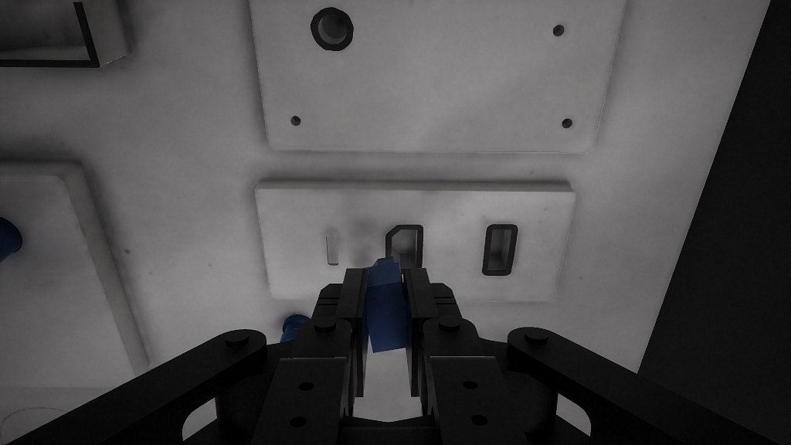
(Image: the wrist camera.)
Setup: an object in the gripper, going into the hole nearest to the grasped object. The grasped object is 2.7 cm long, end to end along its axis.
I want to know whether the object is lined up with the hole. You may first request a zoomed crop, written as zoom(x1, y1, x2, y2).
zoom(280, 160, 500, 380)
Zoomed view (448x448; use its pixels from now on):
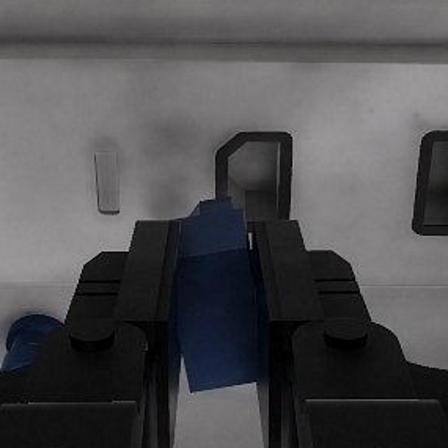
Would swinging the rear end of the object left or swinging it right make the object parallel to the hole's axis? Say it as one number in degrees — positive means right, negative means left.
-1
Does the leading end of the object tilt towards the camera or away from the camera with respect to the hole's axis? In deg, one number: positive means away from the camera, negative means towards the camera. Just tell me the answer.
+15
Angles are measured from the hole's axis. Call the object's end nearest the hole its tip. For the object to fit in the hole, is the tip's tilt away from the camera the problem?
Yes
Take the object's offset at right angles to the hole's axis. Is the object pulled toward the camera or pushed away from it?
pulled
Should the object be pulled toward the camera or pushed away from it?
pushed
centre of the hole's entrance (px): [253, 183]
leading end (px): [217, 248]
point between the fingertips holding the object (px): [217, 298]
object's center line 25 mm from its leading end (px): [217, 316]
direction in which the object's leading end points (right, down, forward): [-0.02, -0.28, 0.96]
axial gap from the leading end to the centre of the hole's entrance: 24.3 mm
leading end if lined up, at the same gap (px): [254, 263]
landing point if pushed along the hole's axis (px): [219, 169]
